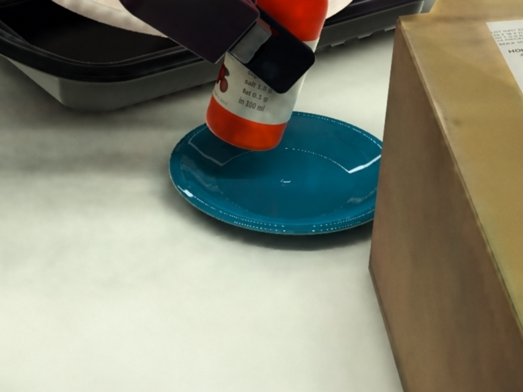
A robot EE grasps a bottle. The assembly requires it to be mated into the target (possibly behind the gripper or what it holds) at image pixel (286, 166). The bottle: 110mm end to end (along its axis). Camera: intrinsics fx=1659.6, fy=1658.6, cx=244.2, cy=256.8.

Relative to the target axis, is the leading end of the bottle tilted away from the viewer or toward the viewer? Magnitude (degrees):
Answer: toward, 5°
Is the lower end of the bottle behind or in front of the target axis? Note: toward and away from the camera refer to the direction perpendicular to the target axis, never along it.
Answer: behind
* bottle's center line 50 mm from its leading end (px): (278,28)
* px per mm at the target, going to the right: 2.4
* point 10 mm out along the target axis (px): (288,145)
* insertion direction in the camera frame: [-0.05, 0.83, 0.56]
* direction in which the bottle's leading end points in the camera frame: [-0.30, 0.83, 0.47]
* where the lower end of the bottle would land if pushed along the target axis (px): (240,150)
